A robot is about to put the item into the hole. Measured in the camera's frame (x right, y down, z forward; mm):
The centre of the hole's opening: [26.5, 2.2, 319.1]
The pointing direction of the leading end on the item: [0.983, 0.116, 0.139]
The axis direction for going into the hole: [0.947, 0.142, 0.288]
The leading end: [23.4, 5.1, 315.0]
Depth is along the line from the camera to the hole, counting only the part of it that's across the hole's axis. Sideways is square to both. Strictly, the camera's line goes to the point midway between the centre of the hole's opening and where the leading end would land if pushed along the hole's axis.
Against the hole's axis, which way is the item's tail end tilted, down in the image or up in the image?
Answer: Down

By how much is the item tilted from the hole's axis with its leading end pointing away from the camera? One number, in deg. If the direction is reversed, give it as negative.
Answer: -9

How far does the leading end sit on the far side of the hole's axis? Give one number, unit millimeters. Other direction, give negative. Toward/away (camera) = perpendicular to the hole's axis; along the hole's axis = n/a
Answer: -3.1
